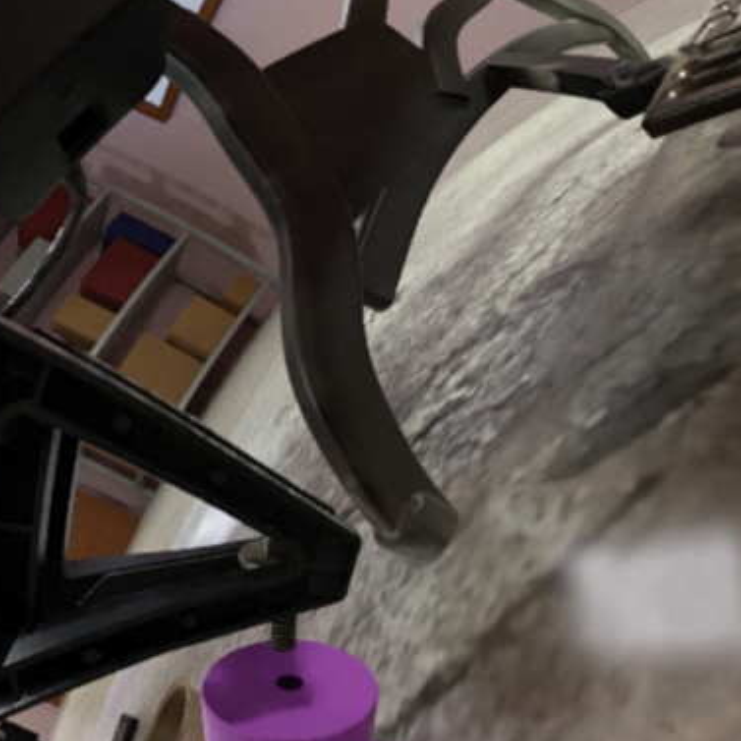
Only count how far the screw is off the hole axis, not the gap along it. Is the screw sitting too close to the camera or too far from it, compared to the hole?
Too close
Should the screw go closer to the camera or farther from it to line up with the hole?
Farther
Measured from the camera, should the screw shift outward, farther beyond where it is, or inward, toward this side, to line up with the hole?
Outward
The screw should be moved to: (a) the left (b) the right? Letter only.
b
